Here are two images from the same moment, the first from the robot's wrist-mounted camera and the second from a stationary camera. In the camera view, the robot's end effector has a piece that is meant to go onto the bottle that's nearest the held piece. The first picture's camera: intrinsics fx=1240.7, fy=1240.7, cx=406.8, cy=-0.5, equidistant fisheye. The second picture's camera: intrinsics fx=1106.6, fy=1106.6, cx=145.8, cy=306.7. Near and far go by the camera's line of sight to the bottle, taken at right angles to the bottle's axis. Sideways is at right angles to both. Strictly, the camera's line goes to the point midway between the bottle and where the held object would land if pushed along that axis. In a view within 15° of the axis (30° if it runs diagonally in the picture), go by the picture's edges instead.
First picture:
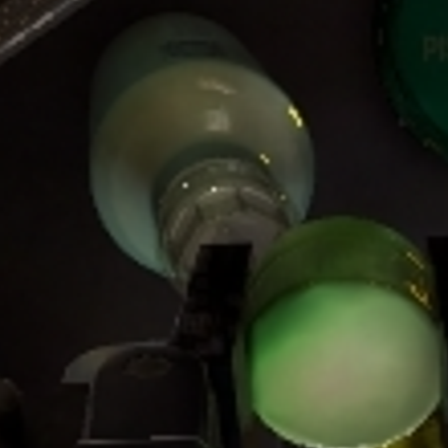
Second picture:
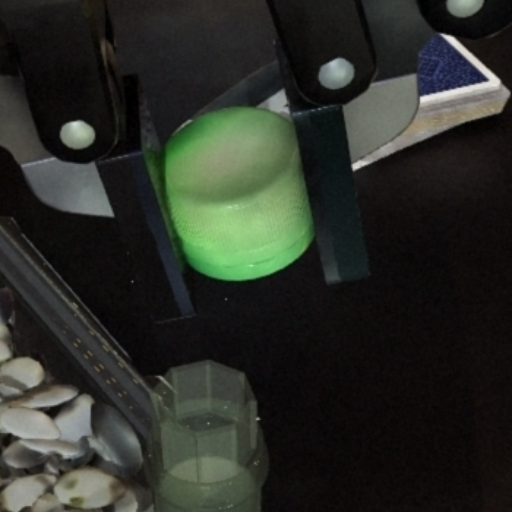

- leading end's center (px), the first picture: [341, 303]
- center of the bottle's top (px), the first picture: [241, 271]
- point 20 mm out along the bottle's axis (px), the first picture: [258, 314]
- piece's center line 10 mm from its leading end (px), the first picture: [343, 339]
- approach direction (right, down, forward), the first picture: [-0.25, -0.10, 0.96]
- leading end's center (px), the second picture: [247, 227]
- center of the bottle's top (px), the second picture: [202, 397]
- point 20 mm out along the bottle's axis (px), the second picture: [199, 322]
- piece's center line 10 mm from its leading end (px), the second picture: [236, 187]
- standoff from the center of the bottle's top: 36.3 mm
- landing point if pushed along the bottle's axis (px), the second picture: [247, 371]
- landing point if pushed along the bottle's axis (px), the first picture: [296, 227]
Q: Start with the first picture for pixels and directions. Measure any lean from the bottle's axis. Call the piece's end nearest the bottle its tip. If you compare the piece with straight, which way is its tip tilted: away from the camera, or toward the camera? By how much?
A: Toward the camera, 1.9 degrees
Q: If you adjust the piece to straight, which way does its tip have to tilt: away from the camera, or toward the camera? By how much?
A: Away from the camera, 1.9 degrees
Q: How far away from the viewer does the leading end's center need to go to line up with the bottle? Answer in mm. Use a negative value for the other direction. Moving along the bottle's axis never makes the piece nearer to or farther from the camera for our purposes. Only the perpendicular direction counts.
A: 2.7
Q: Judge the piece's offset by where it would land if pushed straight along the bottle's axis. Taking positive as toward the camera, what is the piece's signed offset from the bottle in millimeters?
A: +2.7 mm
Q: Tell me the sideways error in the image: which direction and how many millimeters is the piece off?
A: Right, 10.9 mm
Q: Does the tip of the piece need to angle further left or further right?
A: Further left
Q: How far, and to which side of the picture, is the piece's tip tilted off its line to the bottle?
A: 12.1° to the right
